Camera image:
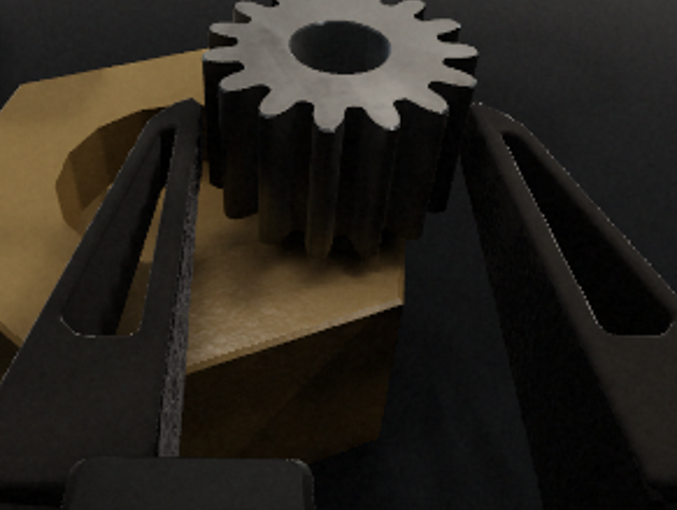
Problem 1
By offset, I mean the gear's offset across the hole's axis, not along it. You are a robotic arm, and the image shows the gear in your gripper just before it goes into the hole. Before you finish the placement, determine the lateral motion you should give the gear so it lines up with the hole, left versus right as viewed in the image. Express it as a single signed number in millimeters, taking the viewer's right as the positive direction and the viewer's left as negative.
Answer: -27.1 mm
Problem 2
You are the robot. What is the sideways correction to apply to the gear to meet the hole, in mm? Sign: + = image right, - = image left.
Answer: -27.1 mm
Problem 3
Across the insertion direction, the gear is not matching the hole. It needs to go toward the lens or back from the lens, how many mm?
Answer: Back from the lens, 6.2 mm.
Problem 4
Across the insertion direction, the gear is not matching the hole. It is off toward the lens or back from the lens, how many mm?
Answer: Toward the lens, 6.2 mm.
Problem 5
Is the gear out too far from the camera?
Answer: No
